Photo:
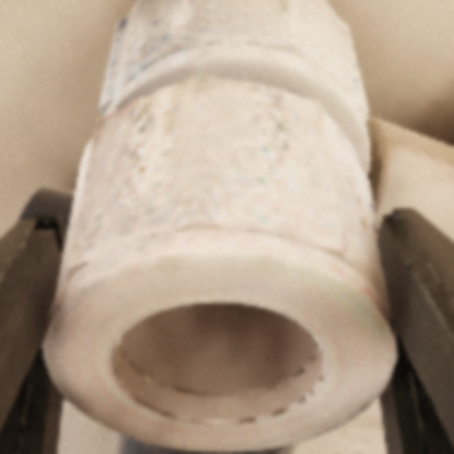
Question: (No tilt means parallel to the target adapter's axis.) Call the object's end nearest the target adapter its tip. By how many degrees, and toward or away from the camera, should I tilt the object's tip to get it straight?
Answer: 3 degrees, away from the camera.
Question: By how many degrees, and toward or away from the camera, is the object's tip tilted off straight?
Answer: 3 degrees, toward the camera.
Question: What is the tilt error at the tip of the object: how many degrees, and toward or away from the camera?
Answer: 3° toward the camera
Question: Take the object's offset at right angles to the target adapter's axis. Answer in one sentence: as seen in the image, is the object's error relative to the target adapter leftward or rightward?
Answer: Its error is leftward.
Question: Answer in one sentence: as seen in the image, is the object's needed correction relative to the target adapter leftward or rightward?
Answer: Its needed correction is rightward.
